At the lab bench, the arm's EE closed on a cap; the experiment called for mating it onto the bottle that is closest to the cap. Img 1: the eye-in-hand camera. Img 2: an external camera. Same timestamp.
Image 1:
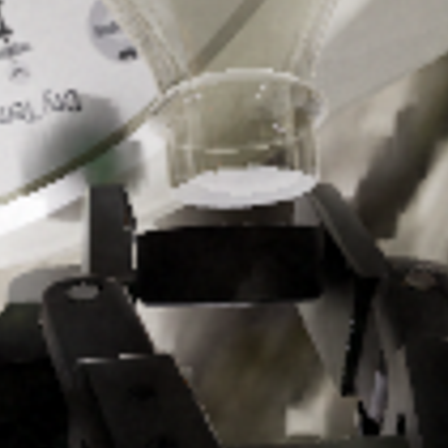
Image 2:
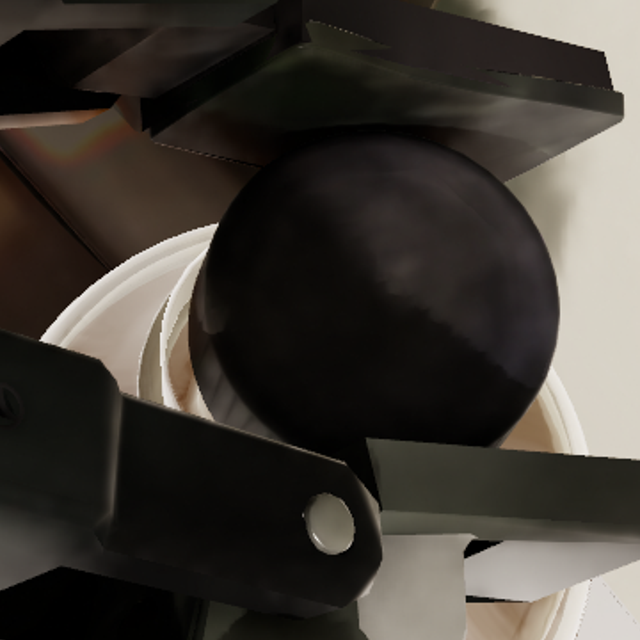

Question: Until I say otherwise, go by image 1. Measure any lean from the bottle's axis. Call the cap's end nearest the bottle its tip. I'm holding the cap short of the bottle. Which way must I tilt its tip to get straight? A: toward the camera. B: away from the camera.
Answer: B

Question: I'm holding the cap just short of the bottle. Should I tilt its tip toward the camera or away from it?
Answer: Away from the camera.

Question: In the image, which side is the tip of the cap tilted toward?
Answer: Right

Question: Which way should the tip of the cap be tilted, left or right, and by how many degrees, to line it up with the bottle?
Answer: Left, 3 degrees

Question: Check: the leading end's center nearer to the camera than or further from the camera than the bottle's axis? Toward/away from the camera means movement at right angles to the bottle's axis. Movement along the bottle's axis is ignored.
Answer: further

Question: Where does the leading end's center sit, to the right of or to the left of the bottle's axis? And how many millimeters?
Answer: 3.1 mm left

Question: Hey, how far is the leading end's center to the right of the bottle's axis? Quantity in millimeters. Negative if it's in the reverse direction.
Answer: -3.1
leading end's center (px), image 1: (228, 232)
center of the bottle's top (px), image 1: (244, 189)
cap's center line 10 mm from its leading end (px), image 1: (229, 294)
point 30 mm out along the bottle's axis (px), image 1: (258, 379)
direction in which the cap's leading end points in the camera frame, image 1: [-0.02, -0.99, 0.17]
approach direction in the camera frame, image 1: [-0.04, -0.95, 0.30]
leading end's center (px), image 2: (362, 337)
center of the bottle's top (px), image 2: (298, 341)
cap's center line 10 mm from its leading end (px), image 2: (383, 300)
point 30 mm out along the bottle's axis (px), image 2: (305, 219)
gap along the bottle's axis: 5.8 mm
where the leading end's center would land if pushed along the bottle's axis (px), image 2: (359, 358)
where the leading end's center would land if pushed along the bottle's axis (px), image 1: (225, 198)

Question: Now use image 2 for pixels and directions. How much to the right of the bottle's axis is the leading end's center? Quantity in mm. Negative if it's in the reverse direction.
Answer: 5.5
